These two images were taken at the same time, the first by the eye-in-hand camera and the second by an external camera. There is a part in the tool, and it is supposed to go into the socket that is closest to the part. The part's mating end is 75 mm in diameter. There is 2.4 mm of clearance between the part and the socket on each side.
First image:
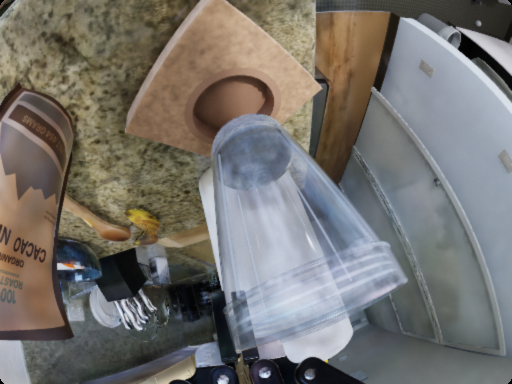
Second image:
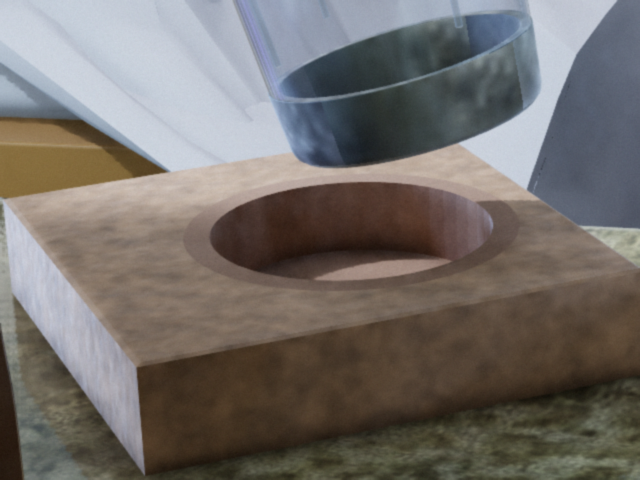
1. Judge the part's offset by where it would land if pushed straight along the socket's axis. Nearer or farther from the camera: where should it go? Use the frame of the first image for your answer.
nearer
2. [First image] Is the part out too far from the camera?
Yes
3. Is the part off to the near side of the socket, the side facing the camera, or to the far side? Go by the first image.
far
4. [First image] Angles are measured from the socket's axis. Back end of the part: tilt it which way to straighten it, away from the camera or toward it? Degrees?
Away from the camera, 14°
